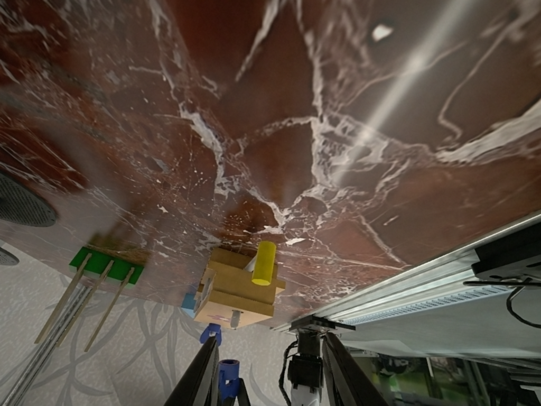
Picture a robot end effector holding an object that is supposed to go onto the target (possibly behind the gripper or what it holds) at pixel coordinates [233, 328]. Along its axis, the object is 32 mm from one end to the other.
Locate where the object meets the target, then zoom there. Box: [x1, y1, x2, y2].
[180, 306, 280, 406]
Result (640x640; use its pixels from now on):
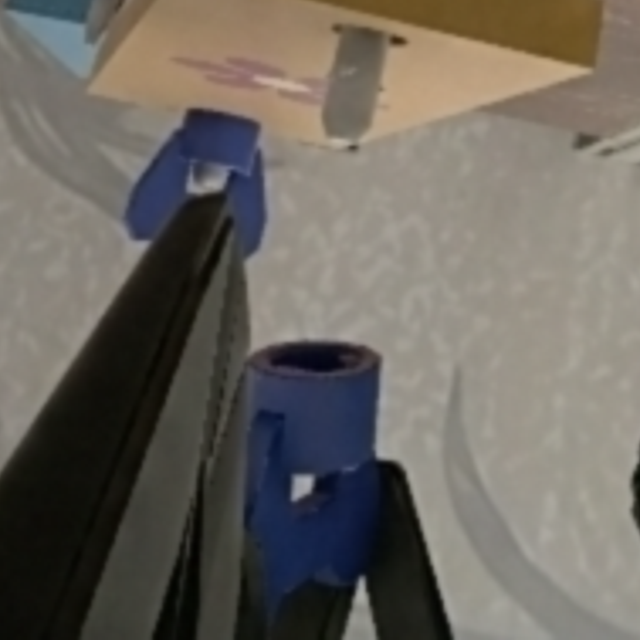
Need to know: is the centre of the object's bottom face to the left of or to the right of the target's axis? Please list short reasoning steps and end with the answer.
Leading end at (316, 356), target at (341, 141)
Gap along the axis ≈ 29.8 mm
Pushed straight on, it lands at (362, 144)
Its miss has a component of 20.6 px right
Scale that way ≈ 5.72 px/mm
Offset = 20.6 / 5.72 = 3.6 mm
So: Right
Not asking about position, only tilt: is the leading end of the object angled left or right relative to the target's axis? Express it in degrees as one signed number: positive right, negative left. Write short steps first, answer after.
Leading end at (316, 356)
30 mm back along its center line: (292, 597)
If it were straight, that would be at (260, 609)
The difference has a component of 29.7 px right
At about 6.7 px/mm, that's 29.7 / 6.7 = 4.4 mm
Its back end leans asin(4.4 / 30) = 8° that way, so its leading end points left
So: -8
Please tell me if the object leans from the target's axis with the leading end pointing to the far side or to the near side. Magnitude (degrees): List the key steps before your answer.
If it were straight, the object would be seen about 90° from end-on
It's seen about 103° from end-on
Its back end leans 103 - 90 = 13° to the far side, so its leading end points to the near side
So: 13° to the near side
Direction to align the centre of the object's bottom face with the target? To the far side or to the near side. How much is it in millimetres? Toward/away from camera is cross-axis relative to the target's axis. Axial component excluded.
Unclear from this view: probably between 3.0 mm to the near side and 18.0 mm to the far side. A closer look or another angle would help.
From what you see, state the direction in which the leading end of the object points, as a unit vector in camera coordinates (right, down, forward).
[0.04, -0.91, 0.41]
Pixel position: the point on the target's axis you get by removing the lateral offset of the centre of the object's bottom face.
(294, 351)
